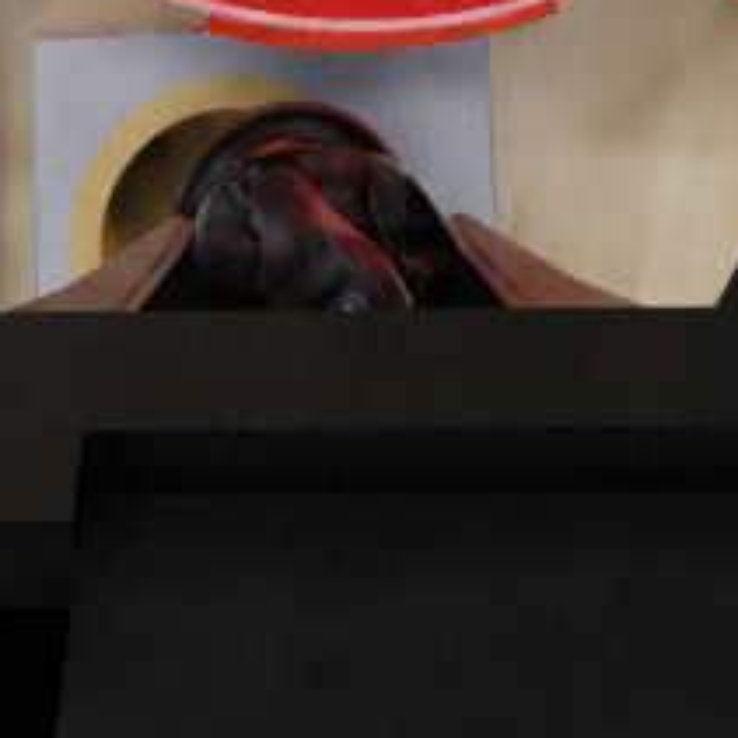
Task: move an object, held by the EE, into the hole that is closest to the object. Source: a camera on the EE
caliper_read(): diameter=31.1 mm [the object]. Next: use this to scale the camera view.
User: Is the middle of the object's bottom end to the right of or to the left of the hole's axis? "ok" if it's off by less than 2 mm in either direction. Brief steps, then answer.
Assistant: Leading end at x=295, y=237, hole at x=229, y=244
Gap along the axis ≈ 3.6 mm
Pushed straight in, it lands at x=293, y=228
Its miss has a component of 66.0 px to the right
Scale that way ≈ 8.09 px/mm
Offset = 66.0 / 8.09 = 8.2 mm
=> right
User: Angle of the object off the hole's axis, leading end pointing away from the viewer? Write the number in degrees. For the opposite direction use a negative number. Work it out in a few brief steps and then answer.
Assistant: If it were straight, the object would be seen about 18° from end-on
It's seen about 6° from end-on
Its back end leans 18 - 6 = 12° toward the viewer, so its leading end points away from the viewer
=> 12
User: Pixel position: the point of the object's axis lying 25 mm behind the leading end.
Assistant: x=305, y=261
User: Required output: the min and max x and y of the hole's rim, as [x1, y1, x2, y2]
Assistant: [99, 108, 356, 383]
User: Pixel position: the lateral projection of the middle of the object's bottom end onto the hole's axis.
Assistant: x=230, y=254
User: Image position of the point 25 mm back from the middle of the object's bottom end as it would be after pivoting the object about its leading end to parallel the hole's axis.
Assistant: x=315, y=317
